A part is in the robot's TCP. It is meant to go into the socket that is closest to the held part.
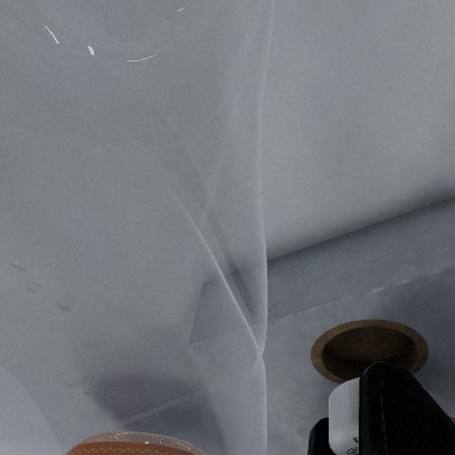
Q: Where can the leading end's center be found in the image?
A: x=378, y=400

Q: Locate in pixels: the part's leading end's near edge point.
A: x=377, y=374

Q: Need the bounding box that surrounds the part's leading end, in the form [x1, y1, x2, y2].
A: [329, 374, 428, 422]

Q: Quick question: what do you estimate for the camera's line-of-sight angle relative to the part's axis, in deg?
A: 62°

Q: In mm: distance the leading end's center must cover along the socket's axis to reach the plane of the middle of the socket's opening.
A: 15.8 mm

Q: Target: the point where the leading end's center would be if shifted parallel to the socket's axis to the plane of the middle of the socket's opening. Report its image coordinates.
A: x=376, y=358

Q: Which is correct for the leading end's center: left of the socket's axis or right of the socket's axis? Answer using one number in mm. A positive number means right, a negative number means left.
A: 2.1

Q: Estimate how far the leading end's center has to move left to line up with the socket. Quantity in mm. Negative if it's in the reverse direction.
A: 2.1

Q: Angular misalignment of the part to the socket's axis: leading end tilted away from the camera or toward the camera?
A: toward

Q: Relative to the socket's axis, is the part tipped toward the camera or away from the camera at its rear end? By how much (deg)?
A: away, 2°
